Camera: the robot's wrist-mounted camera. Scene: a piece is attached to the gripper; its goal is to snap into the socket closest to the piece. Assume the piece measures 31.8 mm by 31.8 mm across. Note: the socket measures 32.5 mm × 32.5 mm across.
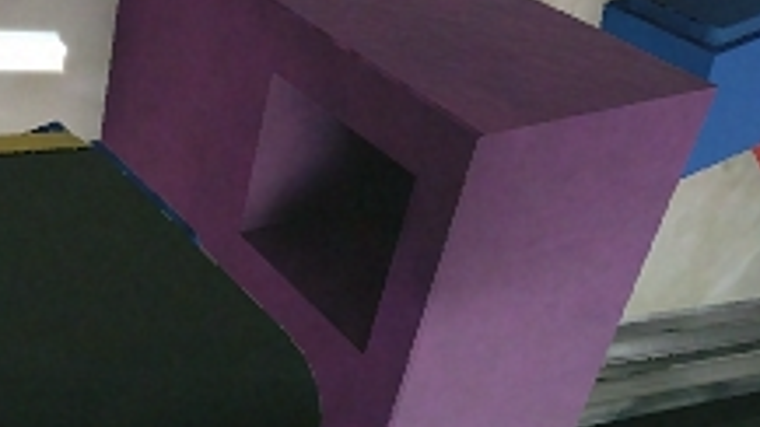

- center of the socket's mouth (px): (317, 208)
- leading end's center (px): (137, 247)
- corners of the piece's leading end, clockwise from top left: (91, 130), (205, 237), (184, 367), (82, 256)
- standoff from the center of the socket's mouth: 30.2 mm
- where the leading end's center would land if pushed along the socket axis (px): (298, 211)
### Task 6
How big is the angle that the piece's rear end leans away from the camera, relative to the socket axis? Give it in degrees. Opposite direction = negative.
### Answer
-1
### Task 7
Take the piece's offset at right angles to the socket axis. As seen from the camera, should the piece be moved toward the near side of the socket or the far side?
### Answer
near
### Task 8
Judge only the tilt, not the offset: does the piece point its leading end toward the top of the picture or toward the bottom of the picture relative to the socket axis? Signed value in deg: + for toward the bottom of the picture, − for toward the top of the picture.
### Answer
-10
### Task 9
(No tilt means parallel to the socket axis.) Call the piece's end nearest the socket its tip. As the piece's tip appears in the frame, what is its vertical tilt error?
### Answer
Tip tilted up
